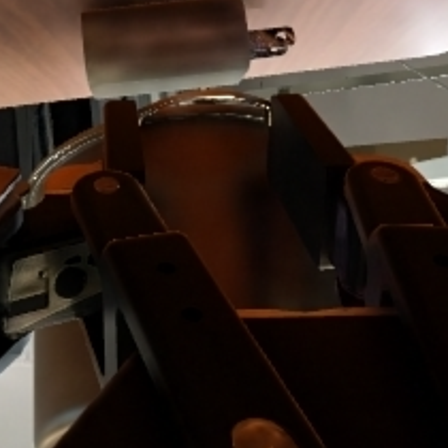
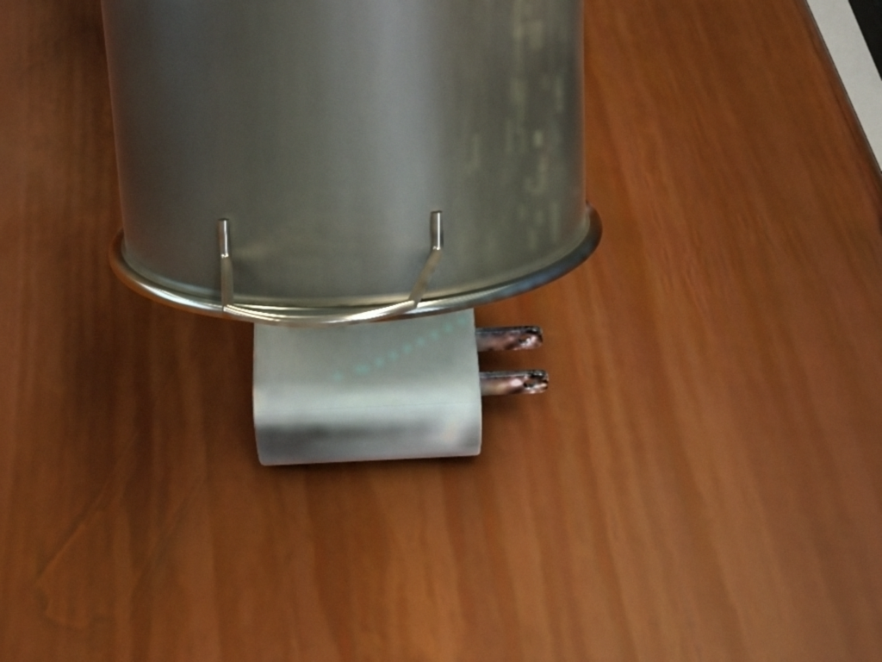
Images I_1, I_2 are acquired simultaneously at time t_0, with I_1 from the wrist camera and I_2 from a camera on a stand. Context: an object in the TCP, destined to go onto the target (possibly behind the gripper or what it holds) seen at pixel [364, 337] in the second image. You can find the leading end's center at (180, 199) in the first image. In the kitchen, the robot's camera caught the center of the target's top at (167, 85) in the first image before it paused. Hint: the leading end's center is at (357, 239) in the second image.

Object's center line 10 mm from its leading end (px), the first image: (185, 229)
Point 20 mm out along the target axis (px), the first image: (175, 150)
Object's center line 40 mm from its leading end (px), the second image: (346, 37)
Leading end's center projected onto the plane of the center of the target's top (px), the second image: (365, 353)
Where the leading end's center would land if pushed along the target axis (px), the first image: (166, 88)

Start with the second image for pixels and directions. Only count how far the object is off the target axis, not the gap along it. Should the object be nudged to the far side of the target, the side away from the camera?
Yes

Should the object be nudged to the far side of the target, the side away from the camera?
Yes

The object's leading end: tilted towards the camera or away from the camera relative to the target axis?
Towards

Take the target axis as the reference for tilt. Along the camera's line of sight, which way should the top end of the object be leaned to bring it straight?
Toward the camera
